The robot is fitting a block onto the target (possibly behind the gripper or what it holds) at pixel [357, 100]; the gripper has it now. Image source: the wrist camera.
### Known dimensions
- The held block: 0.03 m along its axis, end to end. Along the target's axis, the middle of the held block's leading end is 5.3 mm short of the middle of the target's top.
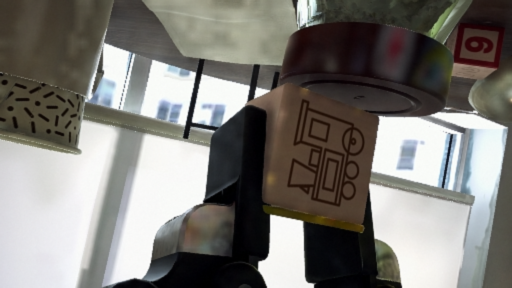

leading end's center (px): (307, 108)
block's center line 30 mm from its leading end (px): (285, 215)
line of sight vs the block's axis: 74°
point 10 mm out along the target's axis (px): (350, 135)
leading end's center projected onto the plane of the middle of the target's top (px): (311, 90)
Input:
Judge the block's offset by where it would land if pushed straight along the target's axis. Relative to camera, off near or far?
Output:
Near
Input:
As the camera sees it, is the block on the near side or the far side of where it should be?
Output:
the near side
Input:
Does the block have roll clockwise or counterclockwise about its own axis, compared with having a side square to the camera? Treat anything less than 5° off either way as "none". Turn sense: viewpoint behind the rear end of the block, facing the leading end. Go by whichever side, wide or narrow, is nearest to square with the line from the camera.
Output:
clockwise
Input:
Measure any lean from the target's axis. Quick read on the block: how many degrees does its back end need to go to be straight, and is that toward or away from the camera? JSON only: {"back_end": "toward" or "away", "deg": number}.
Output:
{"back_end": "away", "deg": 5}
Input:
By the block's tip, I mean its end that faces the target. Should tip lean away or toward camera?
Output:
toward
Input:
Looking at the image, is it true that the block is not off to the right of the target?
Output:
Yes
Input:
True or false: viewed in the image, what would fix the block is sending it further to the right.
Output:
True
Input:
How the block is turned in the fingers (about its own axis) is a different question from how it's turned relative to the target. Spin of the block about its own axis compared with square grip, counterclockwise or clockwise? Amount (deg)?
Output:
counterclockwise, 10°
